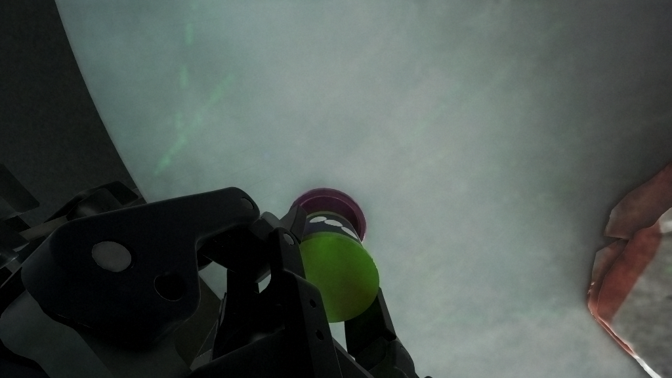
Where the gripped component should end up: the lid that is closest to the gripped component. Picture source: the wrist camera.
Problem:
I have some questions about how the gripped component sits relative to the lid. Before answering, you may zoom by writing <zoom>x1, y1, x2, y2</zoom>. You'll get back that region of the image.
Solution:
<zoom>240, 160, 380, 300</zoom>
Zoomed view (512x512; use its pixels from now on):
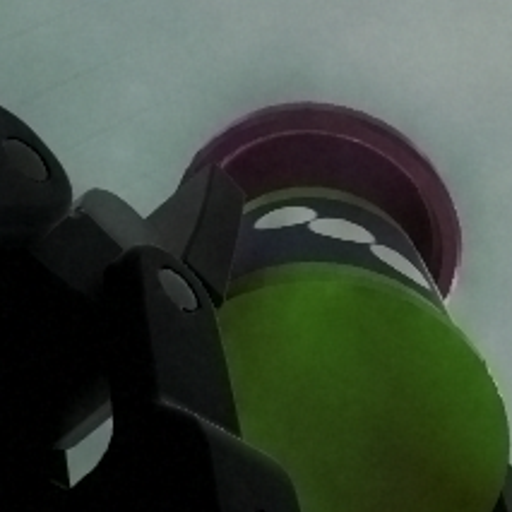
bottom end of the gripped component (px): (313, 283)
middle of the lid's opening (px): (314, 247)
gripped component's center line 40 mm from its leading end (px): (310, 415)
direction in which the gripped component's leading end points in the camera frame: [-0.02, -0.27, 0.96]
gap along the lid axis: 4.9 mm
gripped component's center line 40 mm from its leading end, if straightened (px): (292, 415)
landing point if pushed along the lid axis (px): (315, 271)
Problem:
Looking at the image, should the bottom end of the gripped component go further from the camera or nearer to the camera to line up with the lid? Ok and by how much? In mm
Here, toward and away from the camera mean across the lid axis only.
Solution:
nearer, 4.5 mm
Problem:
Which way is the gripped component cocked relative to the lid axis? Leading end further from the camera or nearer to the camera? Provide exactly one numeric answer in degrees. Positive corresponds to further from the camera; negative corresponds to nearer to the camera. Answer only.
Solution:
+0.6
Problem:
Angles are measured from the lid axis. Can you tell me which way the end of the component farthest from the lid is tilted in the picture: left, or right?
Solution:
Right
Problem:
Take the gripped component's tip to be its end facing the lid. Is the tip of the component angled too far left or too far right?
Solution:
Too far left
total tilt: 3.3°
